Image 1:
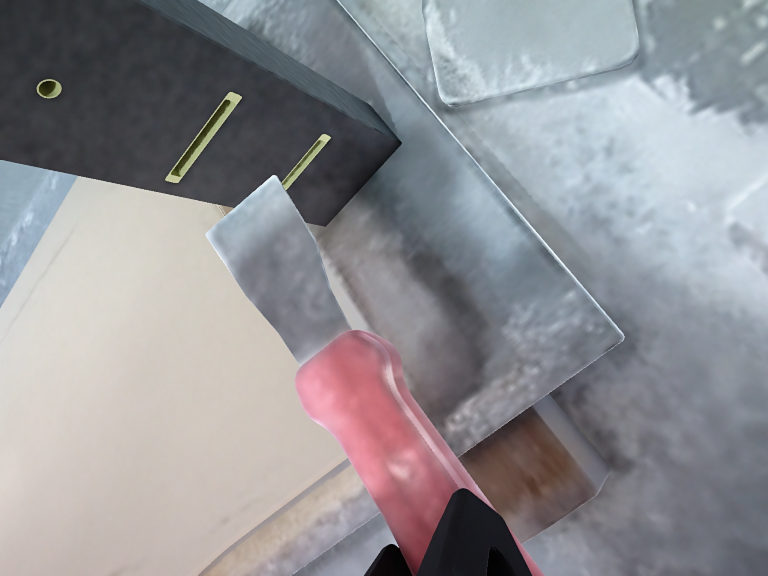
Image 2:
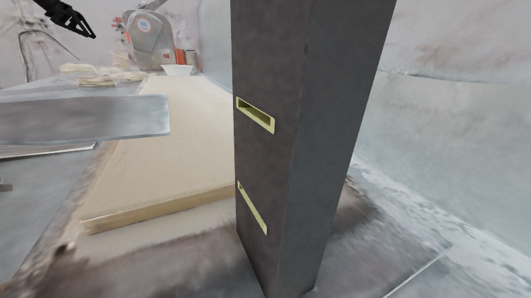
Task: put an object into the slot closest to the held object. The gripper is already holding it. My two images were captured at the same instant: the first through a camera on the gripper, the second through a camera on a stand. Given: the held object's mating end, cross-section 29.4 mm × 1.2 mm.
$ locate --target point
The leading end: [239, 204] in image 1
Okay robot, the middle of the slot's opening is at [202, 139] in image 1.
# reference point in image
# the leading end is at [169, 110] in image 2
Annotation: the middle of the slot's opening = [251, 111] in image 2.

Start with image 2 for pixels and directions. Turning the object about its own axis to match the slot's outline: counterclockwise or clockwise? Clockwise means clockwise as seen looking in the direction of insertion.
Counterclockwise

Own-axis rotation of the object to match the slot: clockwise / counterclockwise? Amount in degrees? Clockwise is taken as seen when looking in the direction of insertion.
Counterclockwise, 11°

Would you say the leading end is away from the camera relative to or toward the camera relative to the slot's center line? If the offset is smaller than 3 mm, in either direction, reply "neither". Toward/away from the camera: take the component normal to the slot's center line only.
neither

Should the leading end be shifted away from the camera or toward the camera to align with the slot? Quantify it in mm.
0 mm

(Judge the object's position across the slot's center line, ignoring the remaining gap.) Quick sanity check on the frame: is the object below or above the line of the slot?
Above

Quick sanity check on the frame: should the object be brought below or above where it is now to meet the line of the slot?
Below
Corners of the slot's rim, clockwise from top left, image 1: [225, 98], [236, 103], [181, 177], [169, 174]
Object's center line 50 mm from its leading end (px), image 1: [321, 335]
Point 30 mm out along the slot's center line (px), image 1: [245, 204]
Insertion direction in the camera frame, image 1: [-0.56, -0.76, 0.33]
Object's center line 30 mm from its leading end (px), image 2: [49, 118]
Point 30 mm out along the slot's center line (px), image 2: [171, 118]
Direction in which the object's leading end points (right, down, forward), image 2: [0.90, -0.15, 0.41]
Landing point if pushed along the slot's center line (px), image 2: [251, 105]
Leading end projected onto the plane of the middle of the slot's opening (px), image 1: [195, 138]
